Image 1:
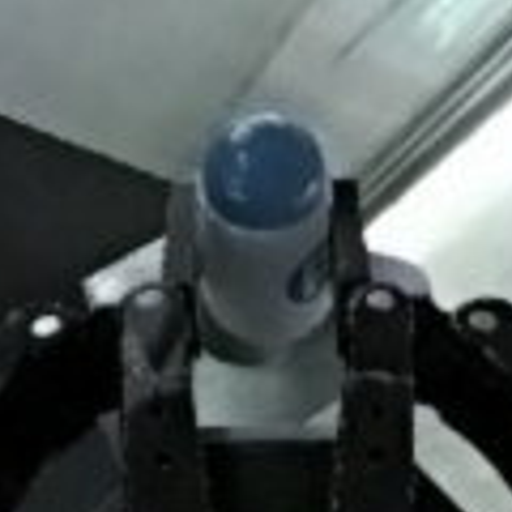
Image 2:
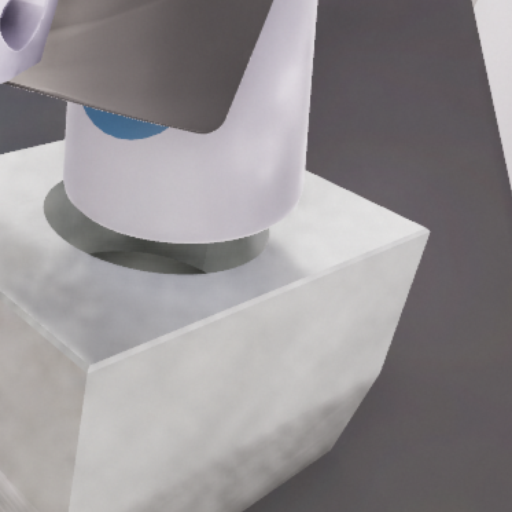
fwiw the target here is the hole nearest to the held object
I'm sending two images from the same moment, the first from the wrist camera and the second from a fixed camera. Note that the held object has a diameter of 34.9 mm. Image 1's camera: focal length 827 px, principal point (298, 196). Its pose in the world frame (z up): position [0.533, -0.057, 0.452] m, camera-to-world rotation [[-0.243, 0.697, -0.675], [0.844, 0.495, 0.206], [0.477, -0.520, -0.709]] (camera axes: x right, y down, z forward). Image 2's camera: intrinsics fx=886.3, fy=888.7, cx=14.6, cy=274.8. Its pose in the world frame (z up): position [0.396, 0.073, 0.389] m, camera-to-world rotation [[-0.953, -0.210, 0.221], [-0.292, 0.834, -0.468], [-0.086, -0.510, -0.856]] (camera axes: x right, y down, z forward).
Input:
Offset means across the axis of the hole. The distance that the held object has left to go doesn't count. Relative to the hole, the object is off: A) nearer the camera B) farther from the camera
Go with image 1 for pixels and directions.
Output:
B
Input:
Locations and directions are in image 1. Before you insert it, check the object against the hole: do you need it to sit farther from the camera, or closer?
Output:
Closer
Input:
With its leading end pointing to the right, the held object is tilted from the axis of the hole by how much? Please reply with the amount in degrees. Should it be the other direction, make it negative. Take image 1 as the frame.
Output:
1
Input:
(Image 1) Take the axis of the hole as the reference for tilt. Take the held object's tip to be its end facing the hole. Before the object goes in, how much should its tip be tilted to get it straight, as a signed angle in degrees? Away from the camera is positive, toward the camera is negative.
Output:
-6°
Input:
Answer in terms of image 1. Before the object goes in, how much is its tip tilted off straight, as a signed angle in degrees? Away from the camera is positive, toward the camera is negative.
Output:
+6°
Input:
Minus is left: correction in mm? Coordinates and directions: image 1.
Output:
-5 mm
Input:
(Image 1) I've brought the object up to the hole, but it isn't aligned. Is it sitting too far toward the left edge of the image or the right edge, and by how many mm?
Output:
The right edge, 5 mm
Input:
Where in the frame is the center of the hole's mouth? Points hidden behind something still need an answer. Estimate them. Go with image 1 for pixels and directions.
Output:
(251, 309)
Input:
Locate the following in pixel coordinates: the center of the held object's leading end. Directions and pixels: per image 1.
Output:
(269, 288)
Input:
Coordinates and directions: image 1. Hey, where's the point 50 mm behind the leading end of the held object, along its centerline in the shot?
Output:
(264, 167)
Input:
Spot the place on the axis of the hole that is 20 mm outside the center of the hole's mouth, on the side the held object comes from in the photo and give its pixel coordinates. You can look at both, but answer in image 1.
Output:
(249, 262)
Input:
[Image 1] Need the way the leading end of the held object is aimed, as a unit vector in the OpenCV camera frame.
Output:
[0.00, 0.62, 0.79]
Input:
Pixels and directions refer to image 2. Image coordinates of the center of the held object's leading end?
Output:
(179, 194)
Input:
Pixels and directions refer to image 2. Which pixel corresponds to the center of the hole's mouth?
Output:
(155, 214)
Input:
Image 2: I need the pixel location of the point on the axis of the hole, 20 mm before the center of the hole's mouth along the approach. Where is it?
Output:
(175, 94)
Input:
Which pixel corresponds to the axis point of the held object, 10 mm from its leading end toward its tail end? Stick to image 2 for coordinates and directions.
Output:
(183, 131)
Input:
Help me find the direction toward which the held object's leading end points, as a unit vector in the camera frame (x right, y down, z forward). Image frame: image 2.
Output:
[0.04, 0.86, 0.51]
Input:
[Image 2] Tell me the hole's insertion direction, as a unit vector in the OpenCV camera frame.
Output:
[-0.06, 0.85, 0.53]
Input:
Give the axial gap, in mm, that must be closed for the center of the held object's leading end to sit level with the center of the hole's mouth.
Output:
6 mm
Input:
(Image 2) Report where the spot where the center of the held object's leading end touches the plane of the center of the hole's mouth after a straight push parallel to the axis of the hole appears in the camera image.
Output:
(172, 230)
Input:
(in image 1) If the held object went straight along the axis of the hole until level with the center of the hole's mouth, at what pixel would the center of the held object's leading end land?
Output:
(270, 302)
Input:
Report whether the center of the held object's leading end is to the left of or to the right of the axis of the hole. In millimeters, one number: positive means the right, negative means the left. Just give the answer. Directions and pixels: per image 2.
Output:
3
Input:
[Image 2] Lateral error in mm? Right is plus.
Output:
3 mm
